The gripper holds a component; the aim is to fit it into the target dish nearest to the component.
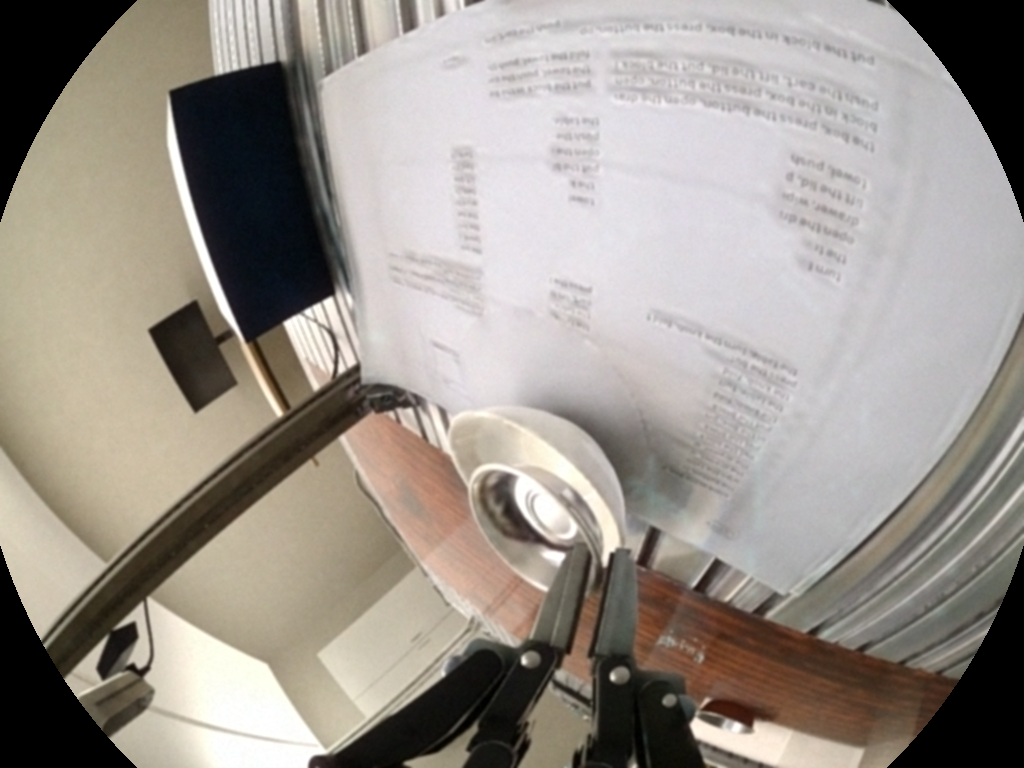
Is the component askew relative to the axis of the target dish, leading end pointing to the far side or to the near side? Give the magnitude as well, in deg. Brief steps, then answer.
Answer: Leading end at [553, 514]
10 mm back along its center line: [536, 529]
If it were straight, that would be at [538, 532]
The difference has a component of 1.3 px to the near side
At about 0.97 px/mm, that's 1.3 / 0.97 = 1.3 mm
Its back end leans asin(1.3 / 10) = 7° that way, so its leading end points to the far side
Answer: 7 degrees to the far side
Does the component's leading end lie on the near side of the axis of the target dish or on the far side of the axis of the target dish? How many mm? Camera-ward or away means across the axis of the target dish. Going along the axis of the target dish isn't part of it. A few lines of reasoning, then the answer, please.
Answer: Leading end at [553, 514], target dish at [525, 499]
Gap along the axis ≈ 7.7 mm
Pushed straight in, it lands at [564, 501]
Its miss has a component of 23.1 px to the near side
Scale that way ≈ 1.01 px/mm
Offset = 23.1 / 1.01 = 22.9 mm
Answer: 22.9 mm to the near side
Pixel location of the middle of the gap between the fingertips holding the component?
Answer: [600, 557]
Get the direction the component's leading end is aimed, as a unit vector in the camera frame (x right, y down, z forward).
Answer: [0.68, -0.37, 0.64]
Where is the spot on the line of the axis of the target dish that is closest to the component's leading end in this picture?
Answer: [515, 510]
